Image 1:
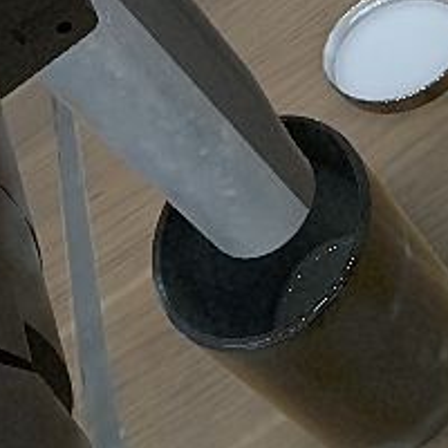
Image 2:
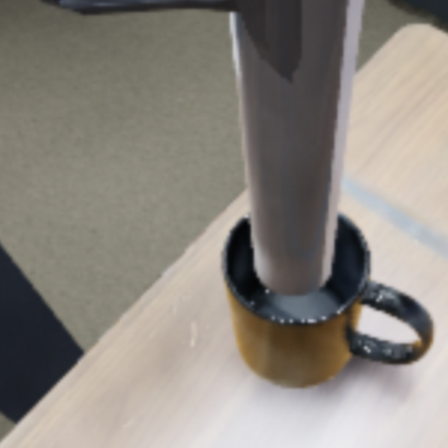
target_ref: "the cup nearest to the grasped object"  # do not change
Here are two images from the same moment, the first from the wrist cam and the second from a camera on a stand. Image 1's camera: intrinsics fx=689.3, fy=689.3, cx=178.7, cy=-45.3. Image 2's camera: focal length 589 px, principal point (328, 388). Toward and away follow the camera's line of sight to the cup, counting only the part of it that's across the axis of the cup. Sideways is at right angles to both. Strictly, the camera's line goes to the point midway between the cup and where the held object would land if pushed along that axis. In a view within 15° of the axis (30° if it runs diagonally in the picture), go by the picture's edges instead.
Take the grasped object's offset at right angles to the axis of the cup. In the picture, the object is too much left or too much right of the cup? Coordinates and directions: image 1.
Too much right
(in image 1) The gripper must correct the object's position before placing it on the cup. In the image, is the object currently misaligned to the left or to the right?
To the right
